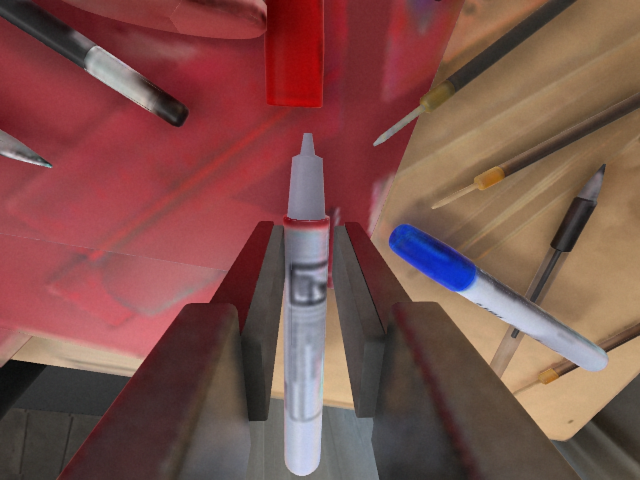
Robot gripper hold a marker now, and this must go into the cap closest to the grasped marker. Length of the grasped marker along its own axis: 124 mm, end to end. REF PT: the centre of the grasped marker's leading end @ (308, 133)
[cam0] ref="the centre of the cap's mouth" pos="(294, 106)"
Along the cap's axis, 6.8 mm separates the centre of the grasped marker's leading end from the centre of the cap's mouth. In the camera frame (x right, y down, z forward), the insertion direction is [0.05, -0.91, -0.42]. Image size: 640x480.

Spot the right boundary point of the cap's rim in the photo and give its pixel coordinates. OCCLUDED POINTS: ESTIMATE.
(318, 107)

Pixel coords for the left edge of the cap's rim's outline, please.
(270, 105)

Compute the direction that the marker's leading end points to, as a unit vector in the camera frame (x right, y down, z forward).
[0.04, -0.96, -0.27]

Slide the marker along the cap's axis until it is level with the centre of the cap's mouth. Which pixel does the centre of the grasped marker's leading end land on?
(308, 107)

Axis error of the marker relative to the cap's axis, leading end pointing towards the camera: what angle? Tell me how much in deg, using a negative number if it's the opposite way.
-9

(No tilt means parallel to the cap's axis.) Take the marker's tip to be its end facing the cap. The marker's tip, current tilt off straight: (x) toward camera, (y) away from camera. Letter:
y

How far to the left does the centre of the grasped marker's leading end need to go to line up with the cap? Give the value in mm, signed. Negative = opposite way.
4

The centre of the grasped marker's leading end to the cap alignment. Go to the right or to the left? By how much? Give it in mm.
Left, 4 mm
